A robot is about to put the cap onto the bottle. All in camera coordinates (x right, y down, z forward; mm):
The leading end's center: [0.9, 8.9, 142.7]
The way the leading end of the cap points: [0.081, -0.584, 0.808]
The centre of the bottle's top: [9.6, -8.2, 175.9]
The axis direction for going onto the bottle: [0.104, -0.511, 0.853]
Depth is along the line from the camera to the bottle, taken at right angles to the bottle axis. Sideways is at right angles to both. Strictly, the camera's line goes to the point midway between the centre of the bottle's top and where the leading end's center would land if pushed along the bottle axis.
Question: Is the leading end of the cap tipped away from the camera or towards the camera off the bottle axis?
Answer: Towards

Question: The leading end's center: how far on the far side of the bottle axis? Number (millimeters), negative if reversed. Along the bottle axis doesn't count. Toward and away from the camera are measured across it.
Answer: -2

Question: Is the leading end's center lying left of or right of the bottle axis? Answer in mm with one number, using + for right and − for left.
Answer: -5

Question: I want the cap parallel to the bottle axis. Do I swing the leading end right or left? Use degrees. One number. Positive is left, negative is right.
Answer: -2
